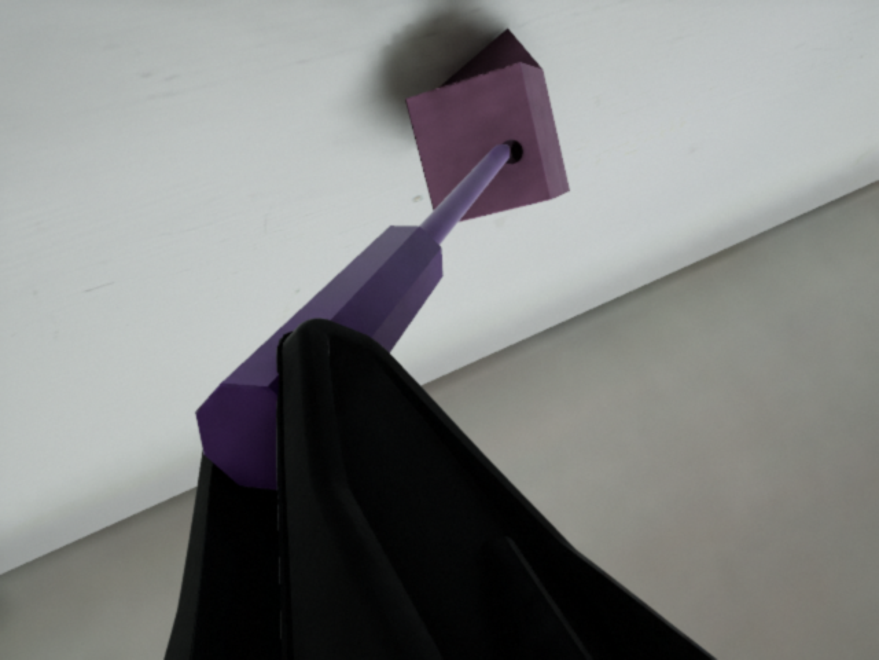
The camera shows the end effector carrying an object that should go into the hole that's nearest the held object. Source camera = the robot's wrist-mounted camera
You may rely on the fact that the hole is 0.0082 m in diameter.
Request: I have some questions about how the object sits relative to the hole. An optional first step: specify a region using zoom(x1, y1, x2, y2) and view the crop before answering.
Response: zoom(420, 100, 560, 240)
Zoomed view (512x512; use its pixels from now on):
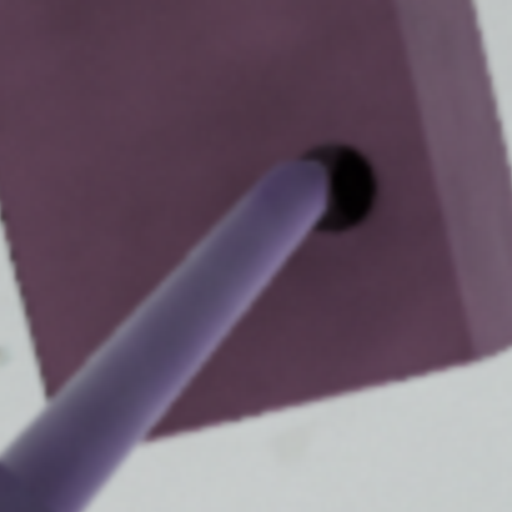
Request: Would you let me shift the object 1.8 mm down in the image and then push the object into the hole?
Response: No. Swing the object's back end 5° left and 9° up in the image, pivoting on its leading end. Then make that move, and push it straight in.
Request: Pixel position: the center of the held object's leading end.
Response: (315,169)
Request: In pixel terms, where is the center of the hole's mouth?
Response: (331,188)
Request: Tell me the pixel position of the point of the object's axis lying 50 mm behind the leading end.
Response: (212,287)
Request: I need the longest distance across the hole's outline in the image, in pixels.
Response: 90 px
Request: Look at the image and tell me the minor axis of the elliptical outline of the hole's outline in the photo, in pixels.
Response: 85 px
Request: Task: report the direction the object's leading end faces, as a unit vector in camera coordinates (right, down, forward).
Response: [0.24, -0.40, 0.89]
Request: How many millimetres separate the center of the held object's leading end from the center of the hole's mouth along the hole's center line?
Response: Hard to tell when looking along the axis: roughly 0 to 26 mm. A look from the side would settle it.
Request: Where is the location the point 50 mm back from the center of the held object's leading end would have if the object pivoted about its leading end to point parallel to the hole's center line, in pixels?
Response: (151,186)
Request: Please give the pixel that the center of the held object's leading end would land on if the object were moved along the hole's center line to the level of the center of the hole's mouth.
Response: (324,168)
